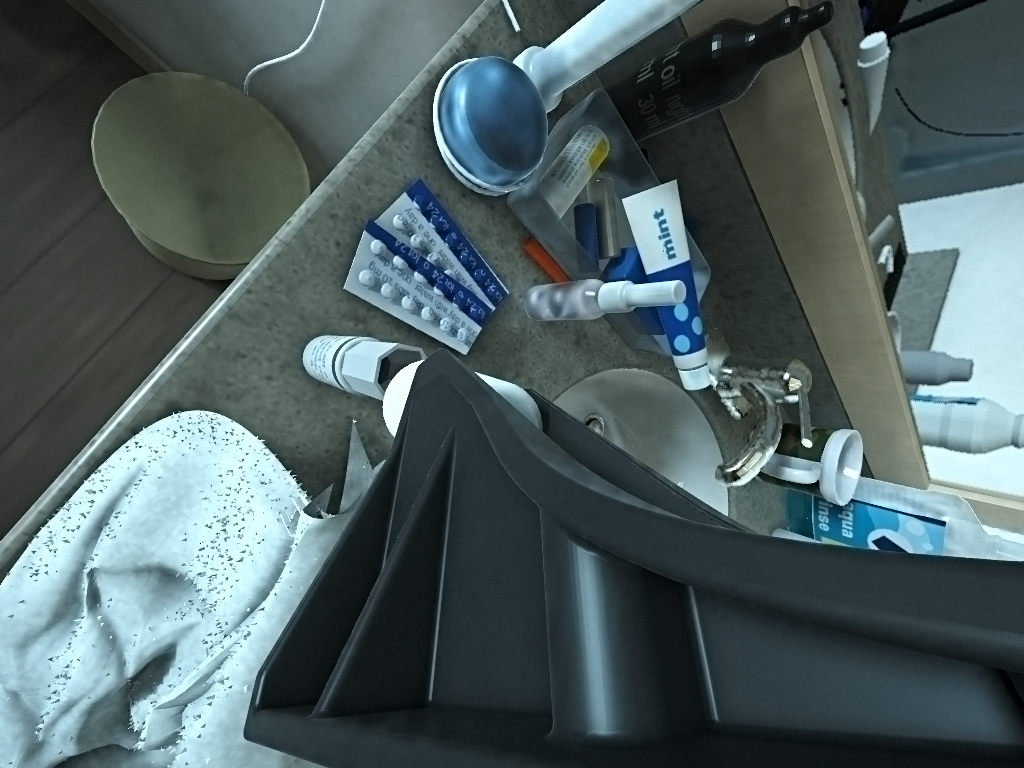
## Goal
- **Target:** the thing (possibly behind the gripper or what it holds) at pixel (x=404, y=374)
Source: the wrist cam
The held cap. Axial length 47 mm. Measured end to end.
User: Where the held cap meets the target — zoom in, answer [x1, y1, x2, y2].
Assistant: [340, 310, 500, 470]
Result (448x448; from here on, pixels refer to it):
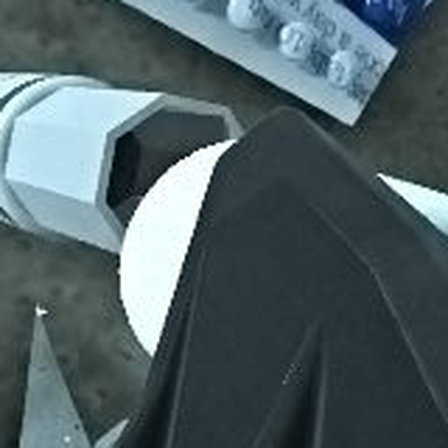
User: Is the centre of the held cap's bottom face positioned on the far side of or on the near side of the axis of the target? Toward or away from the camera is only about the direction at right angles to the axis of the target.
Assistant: Near side
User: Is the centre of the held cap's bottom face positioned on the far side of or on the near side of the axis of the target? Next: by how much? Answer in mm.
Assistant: Near side, 2 mm
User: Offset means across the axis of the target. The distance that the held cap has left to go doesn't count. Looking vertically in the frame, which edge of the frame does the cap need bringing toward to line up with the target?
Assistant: The top edge
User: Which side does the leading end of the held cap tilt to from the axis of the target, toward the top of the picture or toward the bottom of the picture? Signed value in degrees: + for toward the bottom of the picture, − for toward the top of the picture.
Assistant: -5
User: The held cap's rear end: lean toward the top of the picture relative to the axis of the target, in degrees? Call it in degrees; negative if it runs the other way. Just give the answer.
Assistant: -5
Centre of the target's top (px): (181, 181)
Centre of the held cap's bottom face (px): (238, 260)
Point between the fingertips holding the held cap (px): (381, 186)
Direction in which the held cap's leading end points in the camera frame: [-0.56, -0.18, 0.81]
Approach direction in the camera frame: [-0.59, -0.10, 0.80]
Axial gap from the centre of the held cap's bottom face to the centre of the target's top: 26 mm
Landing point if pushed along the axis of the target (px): (155, 234)
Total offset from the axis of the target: 8 mm
